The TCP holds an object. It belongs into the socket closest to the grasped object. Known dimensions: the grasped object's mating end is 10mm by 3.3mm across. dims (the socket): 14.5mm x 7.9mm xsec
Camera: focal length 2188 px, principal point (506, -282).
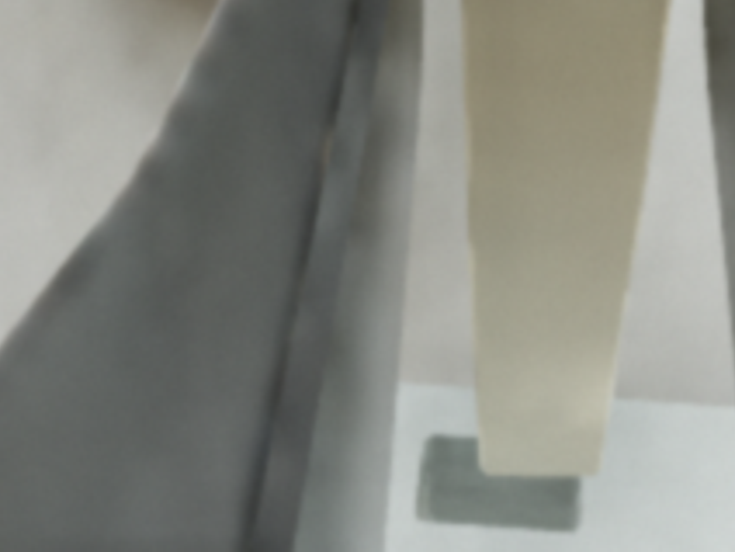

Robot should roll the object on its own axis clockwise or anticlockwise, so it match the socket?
clockwise
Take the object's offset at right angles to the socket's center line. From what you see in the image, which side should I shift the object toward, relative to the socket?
The left
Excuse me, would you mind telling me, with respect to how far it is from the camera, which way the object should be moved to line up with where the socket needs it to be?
Farther from the camera
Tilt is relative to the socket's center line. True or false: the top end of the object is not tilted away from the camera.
True
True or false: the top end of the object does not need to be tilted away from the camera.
False
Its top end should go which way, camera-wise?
Away from the camera.
